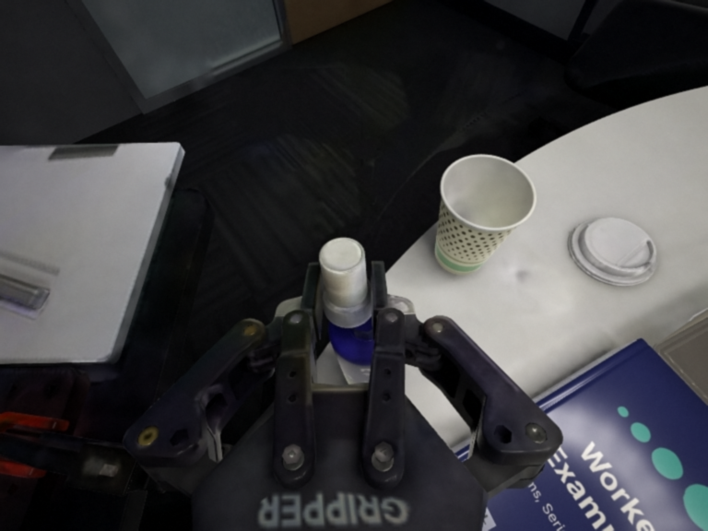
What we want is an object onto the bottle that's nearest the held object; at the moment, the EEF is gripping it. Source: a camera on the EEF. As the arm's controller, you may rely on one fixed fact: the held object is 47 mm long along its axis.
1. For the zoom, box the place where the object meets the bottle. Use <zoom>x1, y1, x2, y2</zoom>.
<zoom>270, 210, 430, 370</zoom>
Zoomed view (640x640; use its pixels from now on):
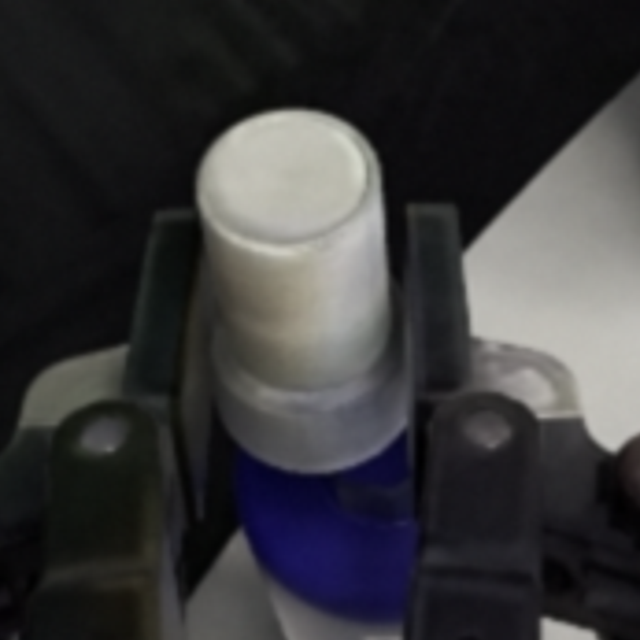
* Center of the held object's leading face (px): [316, 382]
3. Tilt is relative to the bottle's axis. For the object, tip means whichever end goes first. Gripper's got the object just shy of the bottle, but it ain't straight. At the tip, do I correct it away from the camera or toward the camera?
Away
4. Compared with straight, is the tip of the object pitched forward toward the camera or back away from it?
The tip is pitched forward toward the camera.
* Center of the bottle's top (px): [378, 426]
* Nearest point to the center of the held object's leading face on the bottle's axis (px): [375, 373]
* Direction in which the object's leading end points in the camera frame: [0.06, 0.60, 0.80]
